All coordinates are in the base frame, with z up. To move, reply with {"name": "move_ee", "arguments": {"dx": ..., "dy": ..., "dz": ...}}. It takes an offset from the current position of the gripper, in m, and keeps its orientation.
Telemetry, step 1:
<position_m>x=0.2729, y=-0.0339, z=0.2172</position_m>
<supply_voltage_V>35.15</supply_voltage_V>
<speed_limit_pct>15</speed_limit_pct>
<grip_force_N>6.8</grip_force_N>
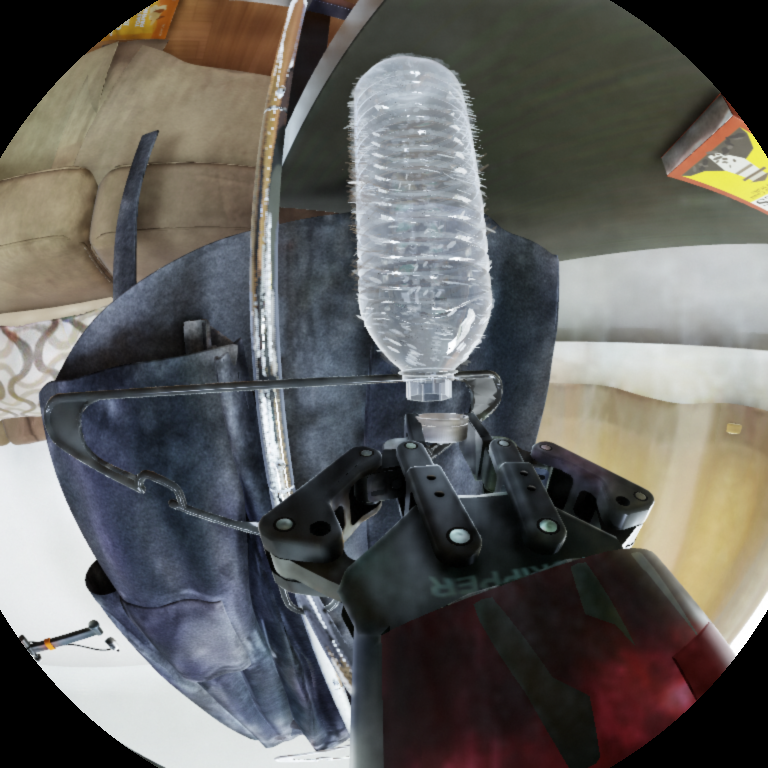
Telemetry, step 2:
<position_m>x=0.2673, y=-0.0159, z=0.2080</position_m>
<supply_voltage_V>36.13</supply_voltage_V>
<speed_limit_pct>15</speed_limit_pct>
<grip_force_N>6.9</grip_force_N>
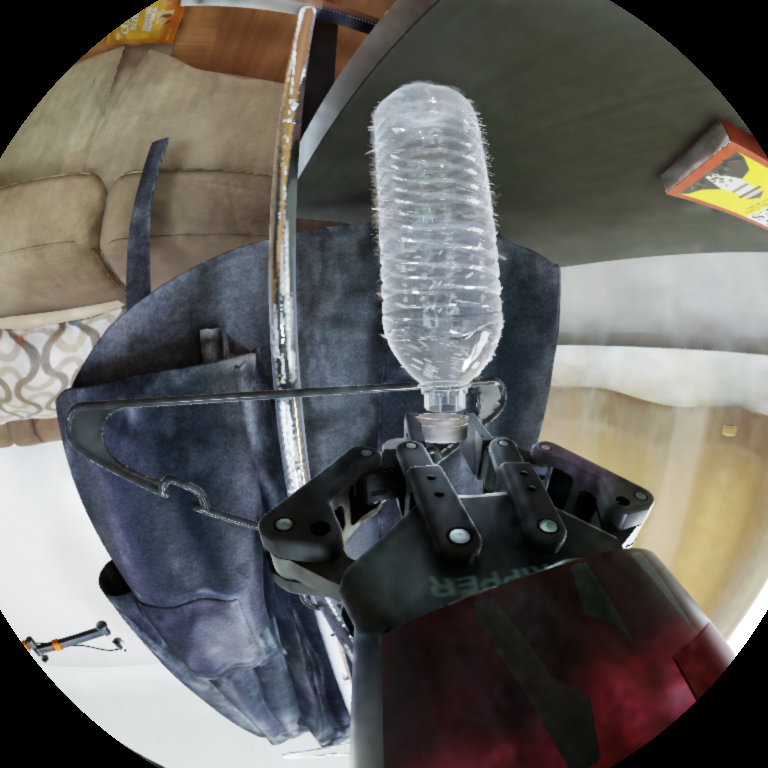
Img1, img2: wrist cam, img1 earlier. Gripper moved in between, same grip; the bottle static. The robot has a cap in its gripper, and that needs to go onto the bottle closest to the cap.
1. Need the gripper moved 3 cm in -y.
{"name": "move_ee", "arguments": {"dx": 0.0000, "dy": -0.0300, "dz": 0.0000}}
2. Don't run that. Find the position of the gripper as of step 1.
x=0.2729, y=-0.0339, z=0.2172
